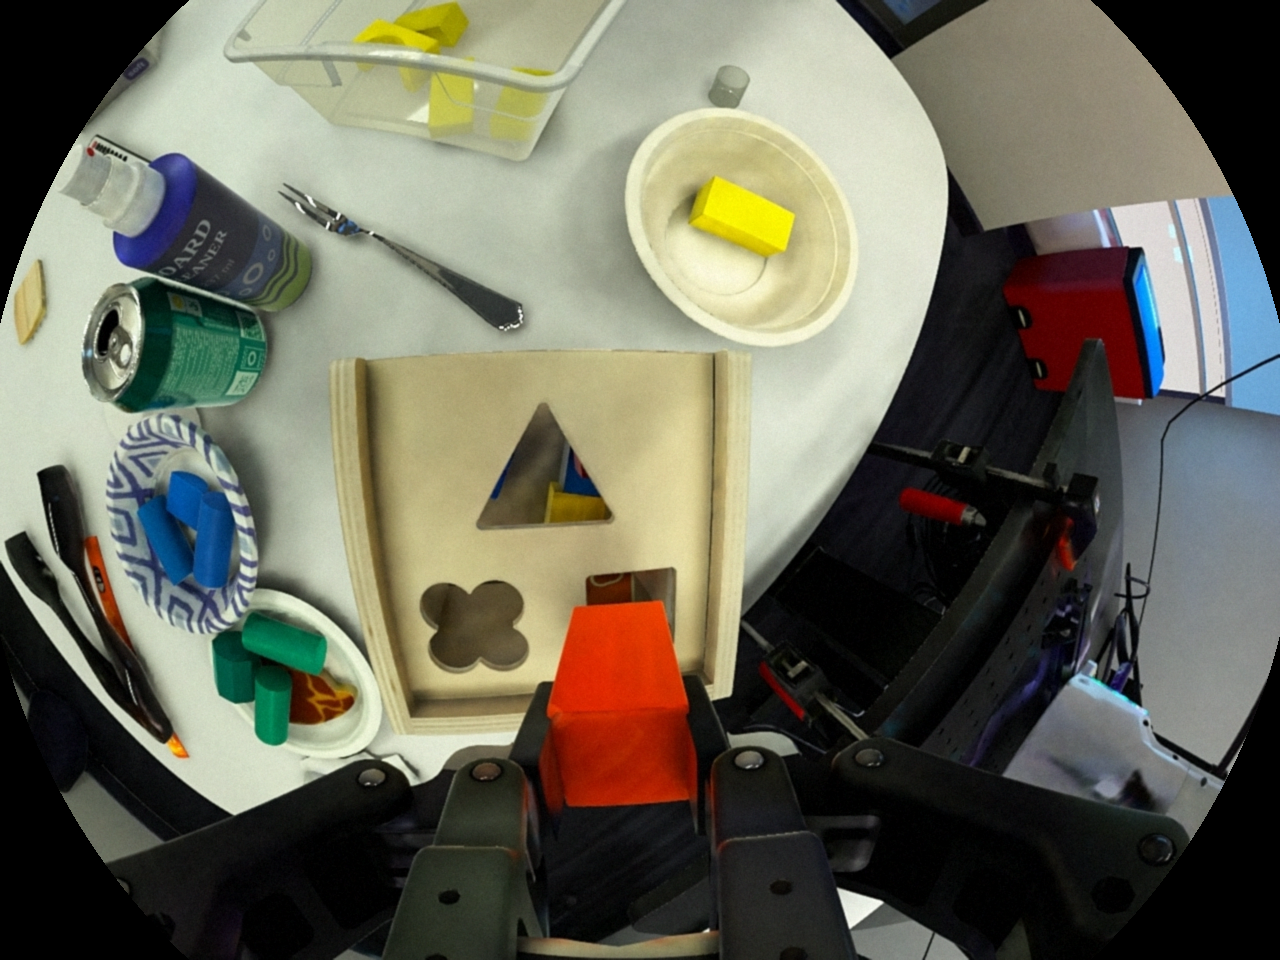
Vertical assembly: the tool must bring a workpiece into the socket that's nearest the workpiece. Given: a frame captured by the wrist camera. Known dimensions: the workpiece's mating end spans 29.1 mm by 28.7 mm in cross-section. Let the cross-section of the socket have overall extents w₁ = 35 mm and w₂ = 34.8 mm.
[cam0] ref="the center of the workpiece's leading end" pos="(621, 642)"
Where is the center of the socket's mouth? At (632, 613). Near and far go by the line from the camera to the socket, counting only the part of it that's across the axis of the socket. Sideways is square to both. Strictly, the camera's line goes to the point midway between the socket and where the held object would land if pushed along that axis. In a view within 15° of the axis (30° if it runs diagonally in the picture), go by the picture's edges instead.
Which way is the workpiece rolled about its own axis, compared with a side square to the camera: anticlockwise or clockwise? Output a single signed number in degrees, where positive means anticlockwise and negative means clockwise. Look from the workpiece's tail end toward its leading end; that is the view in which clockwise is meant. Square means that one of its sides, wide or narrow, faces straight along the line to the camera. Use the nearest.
4
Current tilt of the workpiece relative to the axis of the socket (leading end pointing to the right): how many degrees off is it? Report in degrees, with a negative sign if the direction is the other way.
10
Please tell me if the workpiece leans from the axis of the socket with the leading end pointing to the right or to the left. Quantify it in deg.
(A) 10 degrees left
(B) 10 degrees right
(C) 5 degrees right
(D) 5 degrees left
B
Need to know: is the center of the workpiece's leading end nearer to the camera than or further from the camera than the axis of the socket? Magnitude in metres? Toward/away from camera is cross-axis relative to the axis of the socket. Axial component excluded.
nearer, 0.0058 m
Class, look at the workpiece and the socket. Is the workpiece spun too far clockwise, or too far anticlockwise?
anticlockwise
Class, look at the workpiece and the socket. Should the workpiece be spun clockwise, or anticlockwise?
clockwise
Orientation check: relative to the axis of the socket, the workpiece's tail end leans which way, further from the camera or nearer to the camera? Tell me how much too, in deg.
nearer, 9 degrees
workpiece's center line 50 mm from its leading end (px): (624, 735)
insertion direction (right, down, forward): [-0.26, -0.18, 0.95]
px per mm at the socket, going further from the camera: 2.2
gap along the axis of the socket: 0.0238 m
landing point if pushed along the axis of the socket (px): (607, 611)
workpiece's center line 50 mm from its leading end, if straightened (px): (669, 742)
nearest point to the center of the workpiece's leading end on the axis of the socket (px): (650, 644)
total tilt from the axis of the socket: 13 degrees
